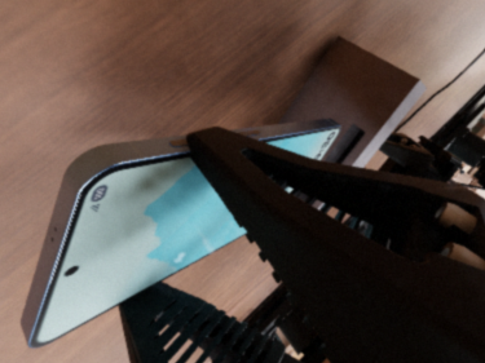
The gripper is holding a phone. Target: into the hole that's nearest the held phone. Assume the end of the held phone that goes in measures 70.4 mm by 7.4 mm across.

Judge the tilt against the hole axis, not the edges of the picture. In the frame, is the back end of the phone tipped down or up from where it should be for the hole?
down
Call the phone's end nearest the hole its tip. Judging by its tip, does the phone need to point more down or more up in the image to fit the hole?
down
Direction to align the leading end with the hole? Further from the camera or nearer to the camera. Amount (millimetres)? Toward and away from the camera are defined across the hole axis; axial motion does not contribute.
0.9 mm further
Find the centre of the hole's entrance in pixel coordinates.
(326, 170)
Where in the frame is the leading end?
(309, 167)
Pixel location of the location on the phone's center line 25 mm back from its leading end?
(289, 175)
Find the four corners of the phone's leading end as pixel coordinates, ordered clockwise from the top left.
(331, 122), (342, 129), (288, 208), (280, 200)
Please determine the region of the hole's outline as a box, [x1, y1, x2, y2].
[291, 123, 365, 215]
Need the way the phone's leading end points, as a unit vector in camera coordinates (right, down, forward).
[0.61, -0.02, 0.79]
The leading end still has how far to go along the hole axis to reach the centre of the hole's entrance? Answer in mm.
27.7 mm
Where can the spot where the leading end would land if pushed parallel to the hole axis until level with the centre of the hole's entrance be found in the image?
(327, 168)
